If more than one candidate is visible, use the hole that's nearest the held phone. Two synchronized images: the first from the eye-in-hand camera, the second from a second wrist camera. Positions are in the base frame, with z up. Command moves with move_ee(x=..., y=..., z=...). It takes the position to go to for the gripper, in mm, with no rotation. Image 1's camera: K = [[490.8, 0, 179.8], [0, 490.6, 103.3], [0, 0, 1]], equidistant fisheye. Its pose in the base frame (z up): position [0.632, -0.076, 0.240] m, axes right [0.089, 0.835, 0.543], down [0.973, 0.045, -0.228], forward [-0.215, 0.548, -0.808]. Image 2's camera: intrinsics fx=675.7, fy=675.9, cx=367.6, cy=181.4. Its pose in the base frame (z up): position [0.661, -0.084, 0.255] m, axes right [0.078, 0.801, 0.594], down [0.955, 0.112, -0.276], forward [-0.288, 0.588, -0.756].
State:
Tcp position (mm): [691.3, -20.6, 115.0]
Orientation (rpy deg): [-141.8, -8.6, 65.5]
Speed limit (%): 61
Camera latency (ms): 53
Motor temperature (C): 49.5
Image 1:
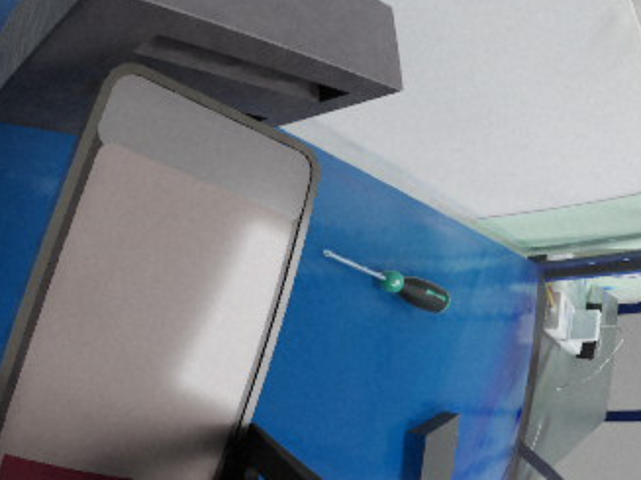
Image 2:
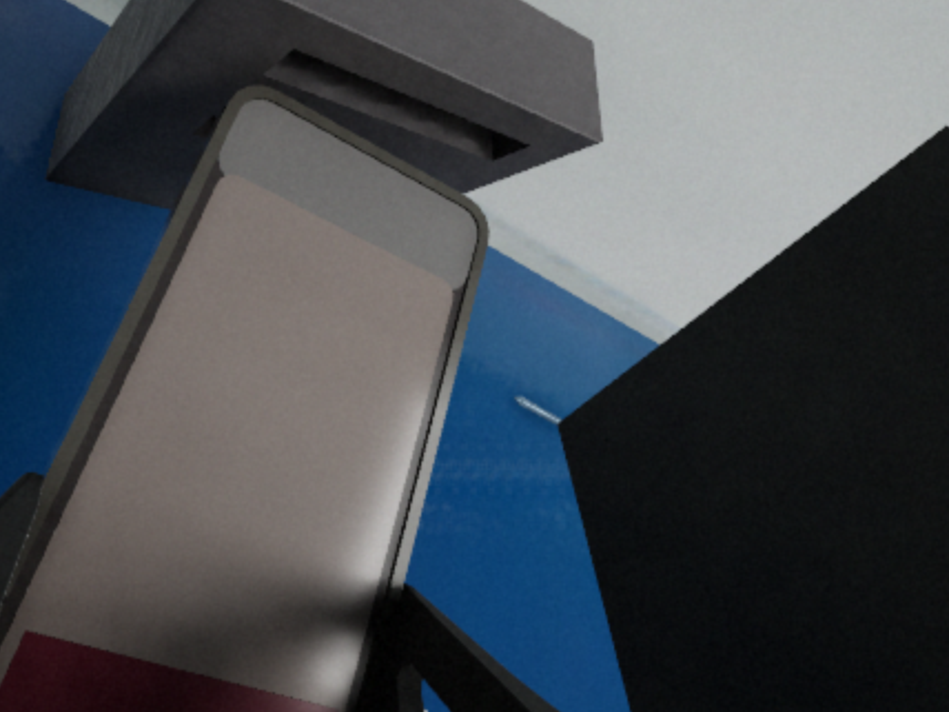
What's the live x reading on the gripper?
691.3 mm
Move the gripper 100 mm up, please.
move_ee(x=691.3, y=-20.6, z=215.0)
